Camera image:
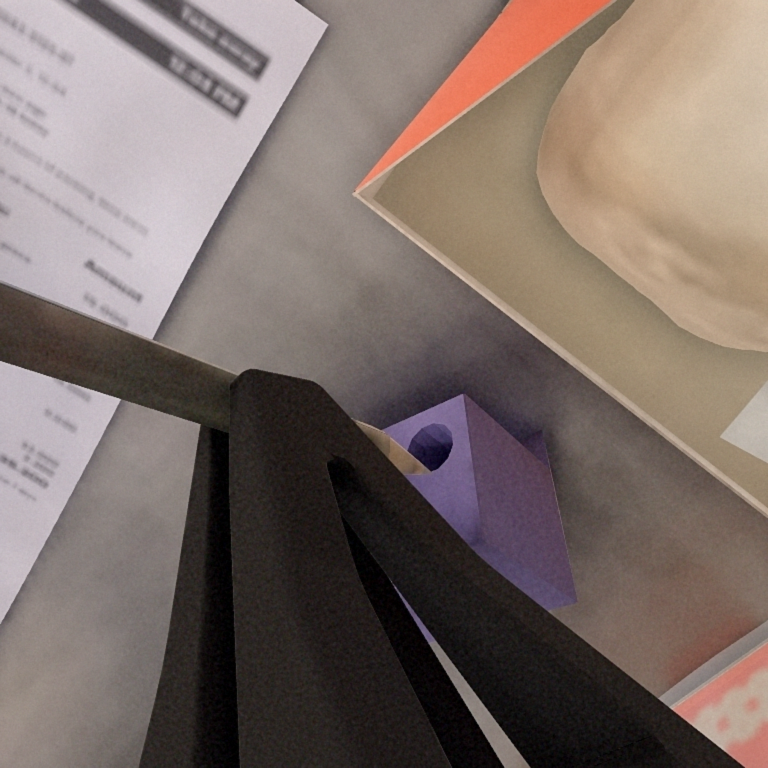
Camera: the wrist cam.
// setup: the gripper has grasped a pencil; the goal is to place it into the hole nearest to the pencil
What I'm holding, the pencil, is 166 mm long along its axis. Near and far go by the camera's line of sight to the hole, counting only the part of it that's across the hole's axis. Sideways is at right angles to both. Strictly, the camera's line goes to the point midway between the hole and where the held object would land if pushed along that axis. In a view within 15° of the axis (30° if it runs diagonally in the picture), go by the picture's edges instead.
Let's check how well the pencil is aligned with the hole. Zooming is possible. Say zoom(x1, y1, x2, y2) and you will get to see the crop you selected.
zoom(370, 390, 610, 630)
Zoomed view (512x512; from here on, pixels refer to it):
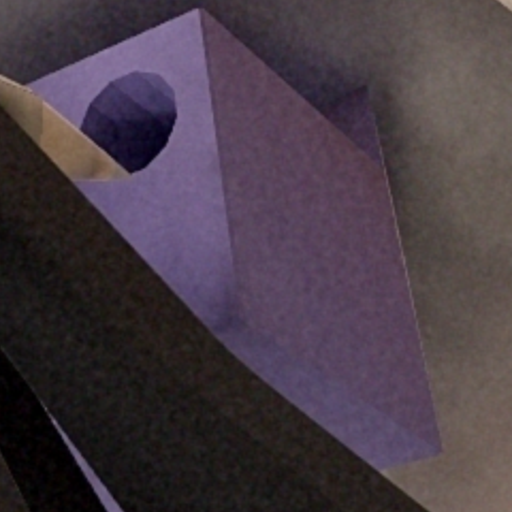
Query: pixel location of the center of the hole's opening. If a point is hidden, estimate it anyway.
(126, 123)
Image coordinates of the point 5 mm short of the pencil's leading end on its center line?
(97, 165)
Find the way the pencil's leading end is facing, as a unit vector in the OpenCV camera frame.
[0.65, 0.30, 0.69]
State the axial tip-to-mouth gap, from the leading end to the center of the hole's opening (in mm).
6.0
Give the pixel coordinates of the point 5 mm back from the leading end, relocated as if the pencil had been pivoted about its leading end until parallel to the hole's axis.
(101, 154)
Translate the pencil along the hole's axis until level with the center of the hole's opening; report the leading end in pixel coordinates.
(175, 207)
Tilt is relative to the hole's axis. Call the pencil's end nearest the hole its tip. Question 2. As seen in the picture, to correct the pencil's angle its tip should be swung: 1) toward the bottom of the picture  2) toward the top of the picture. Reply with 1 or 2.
1
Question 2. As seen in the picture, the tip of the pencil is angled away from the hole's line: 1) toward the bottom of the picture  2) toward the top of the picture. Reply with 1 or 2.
2
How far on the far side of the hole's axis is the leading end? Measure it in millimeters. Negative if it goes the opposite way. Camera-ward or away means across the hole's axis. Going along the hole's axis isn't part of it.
-10.2
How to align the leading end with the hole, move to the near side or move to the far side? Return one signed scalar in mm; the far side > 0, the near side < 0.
10.2
